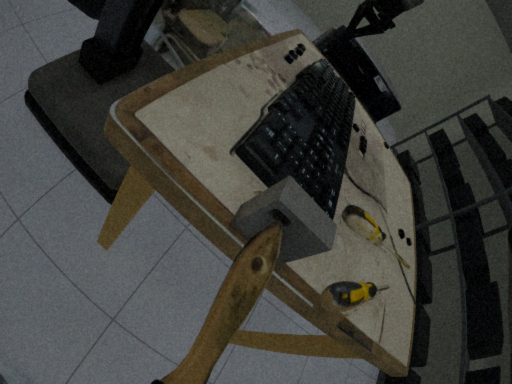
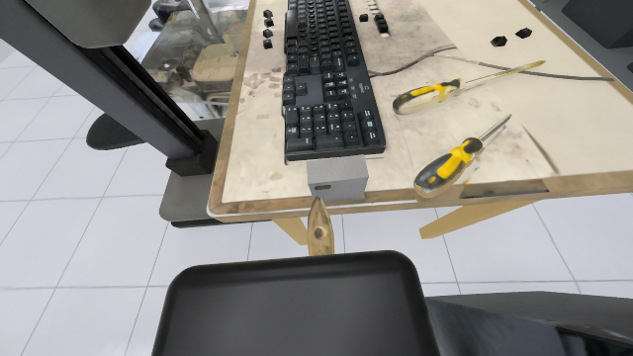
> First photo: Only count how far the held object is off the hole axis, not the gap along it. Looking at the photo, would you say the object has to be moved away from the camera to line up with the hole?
Yes
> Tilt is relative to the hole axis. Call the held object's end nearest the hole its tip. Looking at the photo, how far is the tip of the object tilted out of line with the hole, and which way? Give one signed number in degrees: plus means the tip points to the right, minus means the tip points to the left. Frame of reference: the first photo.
3°
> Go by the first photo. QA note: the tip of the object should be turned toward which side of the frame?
Left
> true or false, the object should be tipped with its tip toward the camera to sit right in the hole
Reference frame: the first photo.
false
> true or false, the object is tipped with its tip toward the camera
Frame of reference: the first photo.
true
